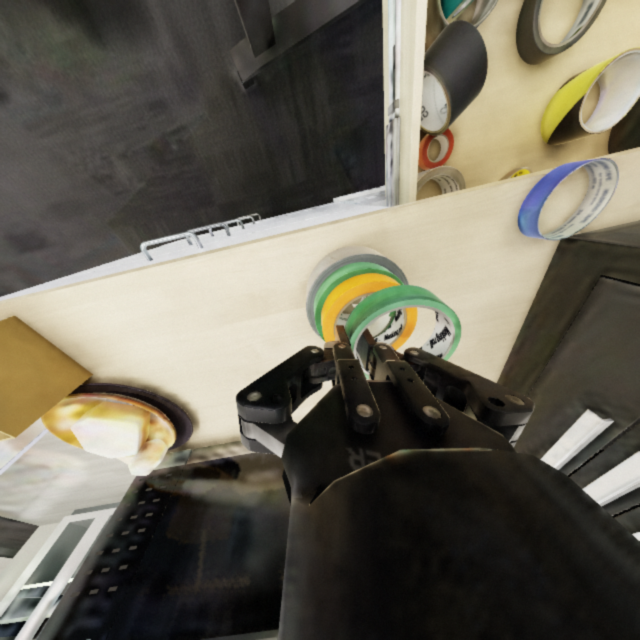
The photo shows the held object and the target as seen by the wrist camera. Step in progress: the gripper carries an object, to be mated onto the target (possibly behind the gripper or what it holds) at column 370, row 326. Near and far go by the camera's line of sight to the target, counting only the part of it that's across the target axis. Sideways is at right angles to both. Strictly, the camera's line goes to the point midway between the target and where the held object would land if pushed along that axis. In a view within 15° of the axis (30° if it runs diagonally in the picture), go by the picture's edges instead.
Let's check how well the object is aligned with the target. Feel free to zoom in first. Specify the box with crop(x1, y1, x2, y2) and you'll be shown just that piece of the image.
crop(310, 240, 520, 450)
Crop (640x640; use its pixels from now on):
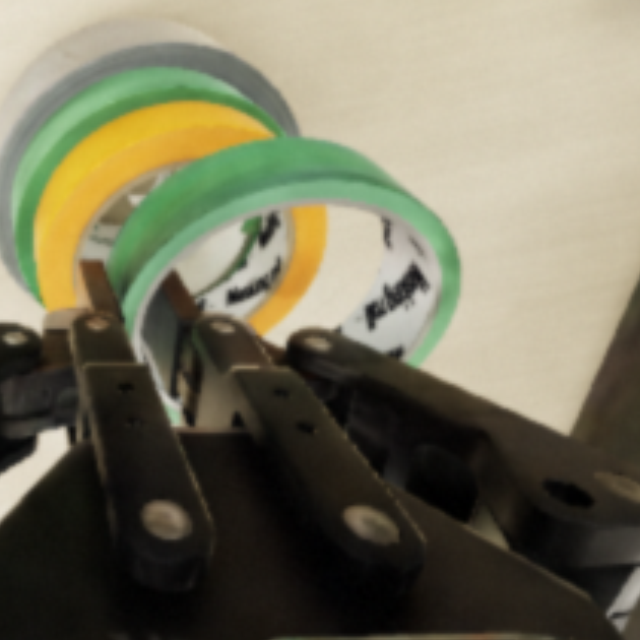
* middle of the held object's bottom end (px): (252, 274)
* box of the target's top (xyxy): [38, 124, 327, 371]
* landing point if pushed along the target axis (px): (220, 227)
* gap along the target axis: 29.0 mm

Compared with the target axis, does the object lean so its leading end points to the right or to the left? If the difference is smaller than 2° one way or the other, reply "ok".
right

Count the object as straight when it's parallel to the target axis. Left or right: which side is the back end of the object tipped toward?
Left
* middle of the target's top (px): (183, 264)
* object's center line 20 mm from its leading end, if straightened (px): (280, 316)
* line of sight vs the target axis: 39°

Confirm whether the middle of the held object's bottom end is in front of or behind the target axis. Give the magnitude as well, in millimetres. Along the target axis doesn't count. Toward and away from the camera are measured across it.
in front, 6.6 mm

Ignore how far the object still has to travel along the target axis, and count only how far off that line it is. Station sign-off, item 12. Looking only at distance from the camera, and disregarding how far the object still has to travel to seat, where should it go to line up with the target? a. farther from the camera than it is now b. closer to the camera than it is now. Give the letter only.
a
